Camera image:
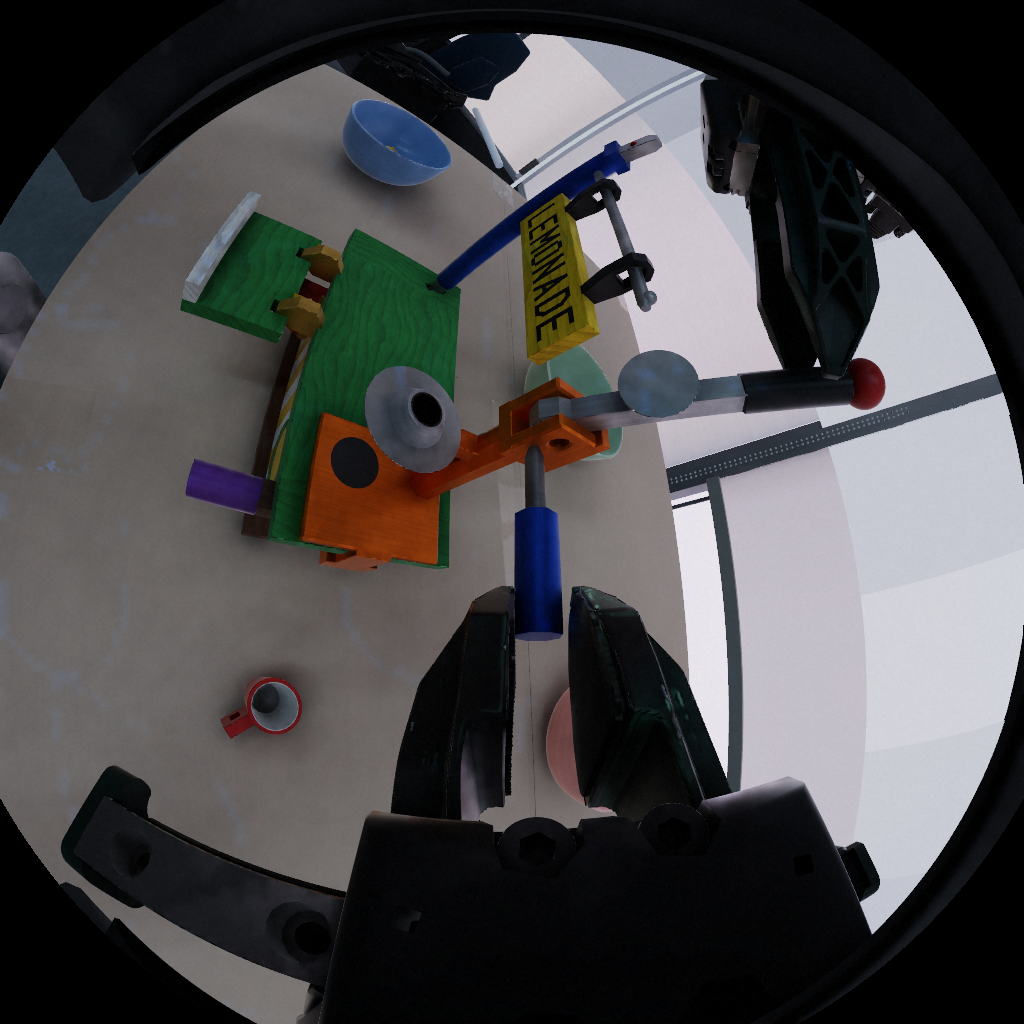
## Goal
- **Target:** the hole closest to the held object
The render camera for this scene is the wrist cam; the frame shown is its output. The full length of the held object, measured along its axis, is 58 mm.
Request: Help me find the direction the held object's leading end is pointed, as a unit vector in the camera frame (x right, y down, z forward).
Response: [0.01, -0.88, 0.48]
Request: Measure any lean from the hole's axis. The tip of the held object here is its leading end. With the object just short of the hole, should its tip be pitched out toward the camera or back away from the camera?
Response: Out toward the camera
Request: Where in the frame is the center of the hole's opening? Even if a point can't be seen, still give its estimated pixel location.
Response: [559, 444]
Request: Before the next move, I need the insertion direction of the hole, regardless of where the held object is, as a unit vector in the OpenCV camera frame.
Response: [-0.01, -0.96, 0.30]
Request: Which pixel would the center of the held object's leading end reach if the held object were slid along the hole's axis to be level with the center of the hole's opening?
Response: [533, 445]
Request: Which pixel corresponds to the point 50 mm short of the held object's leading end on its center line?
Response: [537, 605]
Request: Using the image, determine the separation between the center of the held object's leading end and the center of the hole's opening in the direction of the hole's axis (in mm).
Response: 0.9 mm
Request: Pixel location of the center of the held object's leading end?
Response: [534, 448]
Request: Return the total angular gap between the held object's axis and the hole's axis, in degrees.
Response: 11.6°
